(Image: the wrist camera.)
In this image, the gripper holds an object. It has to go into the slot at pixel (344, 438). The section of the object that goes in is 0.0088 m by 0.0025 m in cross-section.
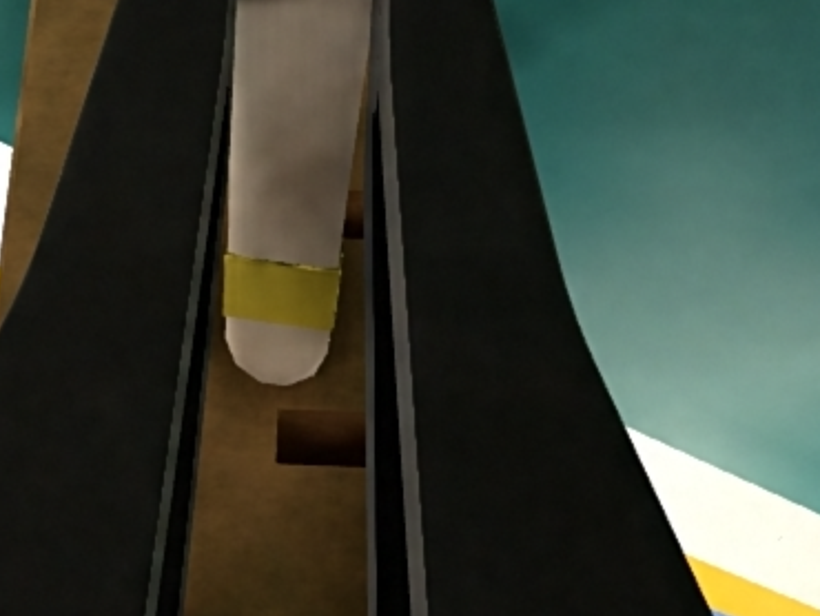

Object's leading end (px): (275, 372)
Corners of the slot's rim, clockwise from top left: (277, 408), (412, 413), (412, 469), (275, 463)
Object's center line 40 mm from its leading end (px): (291, 85)
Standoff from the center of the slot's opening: 2 mm
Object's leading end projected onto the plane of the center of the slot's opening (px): (275, 382)
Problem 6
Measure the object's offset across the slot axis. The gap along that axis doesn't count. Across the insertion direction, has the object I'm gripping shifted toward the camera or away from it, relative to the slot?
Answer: It has shifted away from the camera.
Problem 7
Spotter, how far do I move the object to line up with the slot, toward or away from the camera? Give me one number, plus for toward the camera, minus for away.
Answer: +5 mm
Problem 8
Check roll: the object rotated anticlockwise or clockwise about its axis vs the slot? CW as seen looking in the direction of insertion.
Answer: Clockwise
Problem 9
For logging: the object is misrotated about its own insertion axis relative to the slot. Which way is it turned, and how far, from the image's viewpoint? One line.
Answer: clockwise 6 degrees
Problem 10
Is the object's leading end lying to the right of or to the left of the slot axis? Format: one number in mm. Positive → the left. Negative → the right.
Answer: 6
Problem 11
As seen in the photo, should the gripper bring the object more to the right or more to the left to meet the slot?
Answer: It should bring it more to the right.
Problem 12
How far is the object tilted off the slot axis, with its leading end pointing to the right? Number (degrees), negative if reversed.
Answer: -1
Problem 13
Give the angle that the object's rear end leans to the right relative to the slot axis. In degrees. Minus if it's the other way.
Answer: 1
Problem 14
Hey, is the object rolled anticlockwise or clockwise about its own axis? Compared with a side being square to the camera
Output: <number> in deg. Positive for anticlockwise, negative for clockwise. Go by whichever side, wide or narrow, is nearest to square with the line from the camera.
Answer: -5
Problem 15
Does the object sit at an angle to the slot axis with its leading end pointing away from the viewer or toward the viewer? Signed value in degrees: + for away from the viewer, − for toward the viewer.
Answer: -4
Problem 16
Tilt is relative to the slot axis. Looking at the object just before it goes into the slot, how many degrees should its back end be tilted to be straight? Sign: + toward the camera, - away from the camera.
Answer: +4°
